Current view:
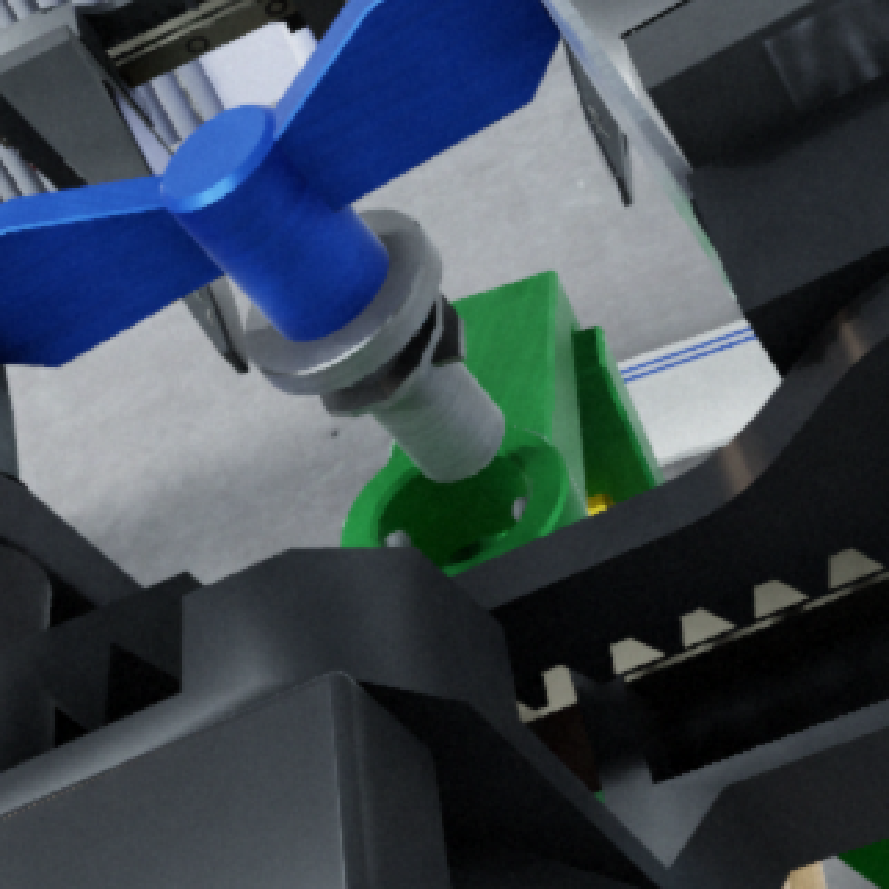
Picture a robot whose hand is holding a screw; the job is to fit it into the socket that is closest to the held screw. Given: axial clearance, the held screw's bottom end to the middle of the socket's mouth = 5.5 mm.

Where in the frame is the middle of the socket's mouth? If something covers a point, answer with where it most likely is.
x=449, y=505
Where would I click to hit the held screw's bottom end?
x=467, y=448
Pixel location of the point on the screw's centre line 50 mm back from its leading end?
x=226, y=166
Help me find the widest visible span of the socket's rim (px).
164 px
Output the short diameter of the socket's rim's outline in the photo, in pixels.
102 px
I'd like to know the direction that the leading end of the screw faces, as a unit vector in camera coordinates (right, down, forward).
[0.56, 0.62, 0.55]
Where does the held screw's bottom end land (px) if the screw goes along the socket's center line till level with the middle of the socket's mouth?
x=483, y=480
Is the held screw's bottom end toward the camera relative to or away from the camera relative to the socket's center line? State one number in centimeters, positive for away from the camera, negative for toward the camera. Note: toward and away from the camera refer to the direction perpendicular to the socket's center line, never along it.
0.1
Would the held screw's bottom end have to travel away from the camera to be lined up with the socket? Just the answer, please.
No
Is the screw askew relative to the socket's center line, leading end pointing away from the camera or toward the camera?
Away
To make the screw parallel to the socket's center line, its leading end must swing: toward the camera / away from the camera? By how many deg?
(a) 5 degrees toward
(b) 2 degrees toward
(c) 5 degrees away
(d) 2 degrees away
a
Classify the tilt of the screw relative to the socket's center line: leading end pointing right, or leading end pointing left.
Right
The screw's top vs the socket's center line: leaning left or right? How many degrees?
Left, 11 degrees
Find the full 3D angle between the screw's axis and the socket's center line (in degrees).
12 degrees
